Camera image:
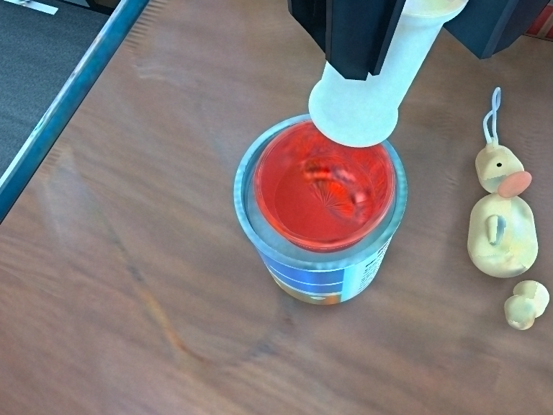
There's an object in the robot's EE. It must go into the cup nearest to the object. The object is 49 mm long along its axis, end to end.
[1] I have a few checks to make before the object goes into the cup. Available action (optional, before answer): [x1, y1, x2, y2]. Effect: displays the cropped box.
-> [190, 0, 520, 330]
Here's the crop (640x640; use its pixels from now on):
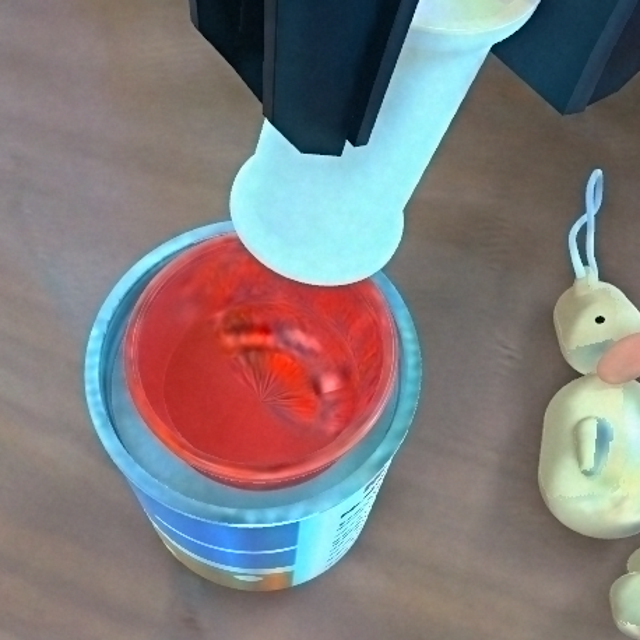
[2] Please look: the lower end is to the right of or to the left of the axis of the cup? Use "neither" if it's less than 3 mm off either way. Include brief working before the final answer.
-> Lower end at (314, 214), cup at (258, 344)
Gap along the axis ≈ 10.2 mm
Pushed straight in, it lands at (312, 248)
Its miss has a component of 51.6 px to the right
Scale that way ≈ 5.72 px/mm
Offset = 51.6 / 5.72 = 9.0 mm
So: Right
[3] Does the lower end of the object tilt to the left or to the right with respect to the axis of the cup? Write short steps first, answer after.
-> Lower end at (314, 214)
10 mm back along its center line: (331, 174)
If it were straight, that would be at (317, 178)
The difference has a component of 13.9 px to the right
At about 6.45 px/mm, that's 13.9 / 6.45 = 2.2 mm
Its rear end leans asin(2.2 / 10) = 13° that way, so its lower end points to the left
So: Left
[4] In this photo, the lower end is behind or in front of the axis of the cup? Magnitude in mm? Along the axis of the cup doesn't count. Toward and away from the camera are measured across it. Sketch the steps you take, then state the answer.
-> Lower end at (314, 214), cup at (258, 344)
Gap along the axis ≈ 10.2 mm
Pushed straight in, it lands at (312, 248)
Its miss has a component of 97.0 px away from the viewer
Scale that way ≈ 4.99 px/mm
Offset = 97.0 / 4.99 = 19.4 mm
So: 19.4 mm behind
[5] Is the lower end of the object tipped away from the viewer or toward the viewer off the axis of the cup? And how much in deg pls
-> 5° toward
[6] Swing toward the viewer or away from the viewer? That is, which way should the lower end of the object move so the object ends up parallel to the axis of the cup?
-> Away
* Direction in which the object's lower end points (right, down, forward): [-0.10, 0.44, 0.89]
